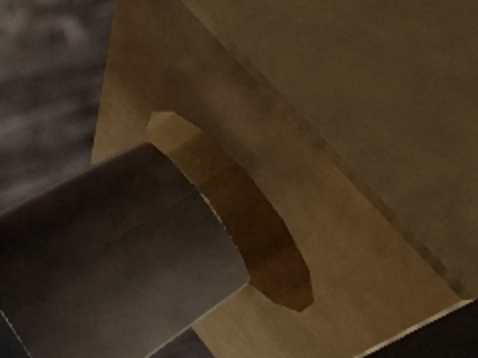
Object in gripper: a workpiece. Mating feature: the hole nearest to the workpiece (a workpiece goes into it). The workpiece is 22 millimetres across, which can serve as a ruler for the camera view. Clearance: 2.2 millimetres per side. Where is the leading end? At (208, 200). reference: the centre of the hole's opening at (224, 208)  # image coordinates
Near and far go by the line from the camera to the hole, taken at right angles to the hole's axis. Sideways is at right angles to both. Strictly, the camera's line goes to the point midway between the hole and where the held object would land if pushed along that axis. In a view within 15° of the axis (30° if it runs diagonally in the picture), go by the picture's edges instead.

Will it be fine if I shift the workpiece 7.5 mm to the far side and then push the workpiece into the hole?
Not yet. Tilt the workpiece's tail end 6° to the near side, pivoting on its leading end. Then make that move, and push it straight in.
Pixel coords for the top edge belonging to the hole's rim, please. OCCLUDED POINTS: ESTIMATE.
(150, 113)
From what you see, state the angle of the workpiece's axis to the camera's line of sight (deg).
79°
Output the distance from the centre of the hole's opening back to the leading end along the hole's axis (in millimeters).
3.1 mm
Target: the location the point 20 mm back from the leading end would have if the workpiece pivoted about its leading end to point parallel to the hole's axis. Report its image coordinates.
(49, 300)
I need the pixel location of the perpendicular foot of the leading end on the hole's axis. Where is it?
(200, 223)
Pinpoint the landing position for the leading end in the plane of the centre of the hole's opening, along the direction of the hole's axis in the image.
(233, 185)
